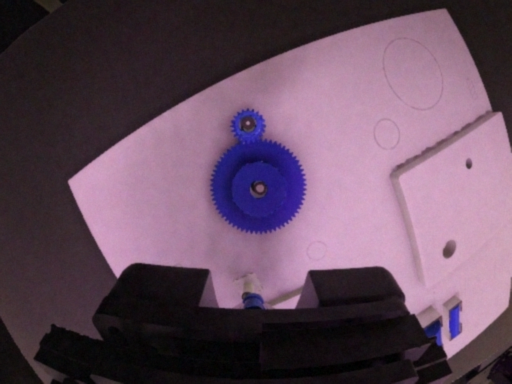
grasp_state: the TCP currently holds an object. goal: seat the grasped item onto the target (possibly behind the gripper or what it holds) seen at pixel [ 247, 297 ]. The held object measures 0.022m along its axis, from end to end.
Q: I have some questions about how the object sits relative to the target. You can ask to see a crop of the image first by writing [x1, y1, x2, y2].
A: [220, 250, 320, 350]
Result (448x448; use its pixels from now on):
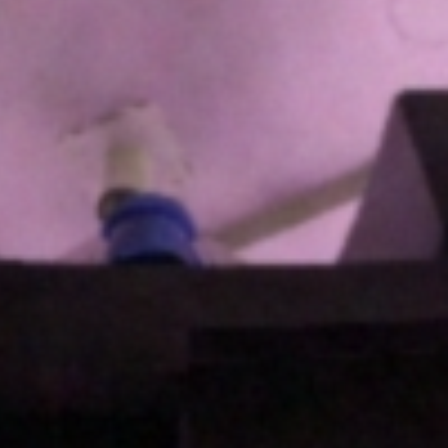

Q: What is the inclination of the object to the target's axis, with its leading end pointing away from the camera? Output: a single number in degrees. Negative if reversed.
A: 0

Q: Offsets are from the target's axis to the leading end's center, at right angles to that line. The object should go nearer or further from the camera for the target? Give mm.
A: Nearer, 1.6 mm.

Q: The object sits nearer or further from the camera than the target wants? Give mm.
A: Further, 1.6 mm.
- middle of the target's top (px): (123, 211)
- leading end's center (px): (148, 231)
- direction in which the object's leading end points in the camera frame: [-0.01, -0.13, 0.99]
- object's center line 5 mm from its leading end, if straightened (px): (147, 249)
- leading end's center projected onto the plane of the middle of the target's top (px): (148, 221)
